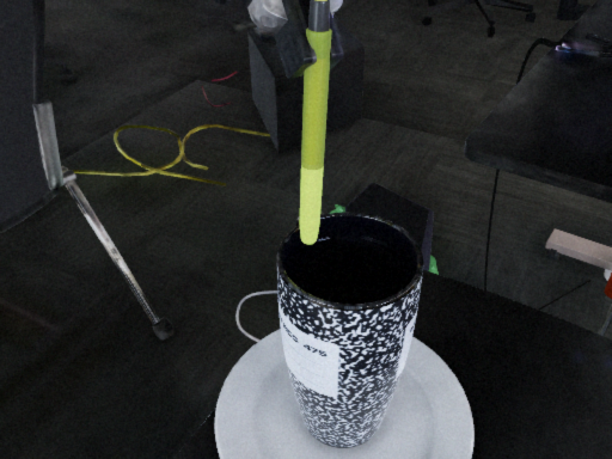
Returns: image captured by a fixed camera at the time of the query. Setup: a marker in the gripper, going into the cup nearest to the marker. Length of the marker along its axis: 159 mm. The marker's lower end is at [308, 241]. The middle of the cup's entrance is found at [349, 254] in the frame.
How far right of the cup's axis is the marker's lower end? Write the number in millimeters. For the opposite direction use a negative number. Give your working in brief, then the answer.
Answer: Bottom at [308, 241], cup at [349, 254]
Gap along the axis ≈ 3.0 mm
Pushed straight in, it lands at [308, 244]
Its miss has a component of 41.1 px left
Scale that way ≈ 1.68 px/mm
Offset = 41.1 / 1.68 = 24.5 mm
=> -24.5

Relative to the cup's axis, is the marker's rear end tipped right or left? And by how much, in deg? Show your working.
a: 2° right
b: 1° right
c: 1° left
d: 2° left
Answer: Bottom at [308, 241]
50 mm back along its center line: [312, 166]
If it were straight, that would be at [308, 169]
The difference has a component of 3.7 px right
At about 1.82 px/mm, that's 3.7 / 1.82 = 2.0 mm
Its rear end leans asin(2.0 / 50) = 2° that way, so its bottom points left
=> a

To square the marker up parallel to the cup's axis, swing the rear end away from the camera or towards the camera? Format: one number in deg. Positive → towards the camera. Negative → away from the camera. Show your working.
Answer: Bottom at [308, 241]
50 mm back along its center line: [312, 166]
If it were straight, that would be at [308, 169]
The difference has a component of 3.7 px away from the camera
At about 0.96 px/mm, that's 3.7 / 0.96 = 3.9 mm
Its rear end leans asin(3.9 / 50) = 4° that way, so its bottom points towards the camera
=> +4

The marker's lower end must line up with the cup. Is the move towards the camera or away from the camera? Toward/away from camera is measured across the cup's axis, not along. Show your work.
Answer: Bottom at [308, 241], cup at [349, 254]
Gap along the axis ≈ 3.0 mm
Pushed straight in, it lands at [308, 244]
Its miss has a component of 8.8 px away from the camera
Scale that way ≈ 1.07 px/mm
Offset = 8.8 / 1.07 = 8.2 mm
=> towards

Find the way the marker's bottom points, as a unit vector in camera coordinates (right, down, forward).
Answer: [-0.04, 0.83, 0.55]

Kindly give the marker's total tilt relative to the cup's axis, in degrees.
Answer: 5°
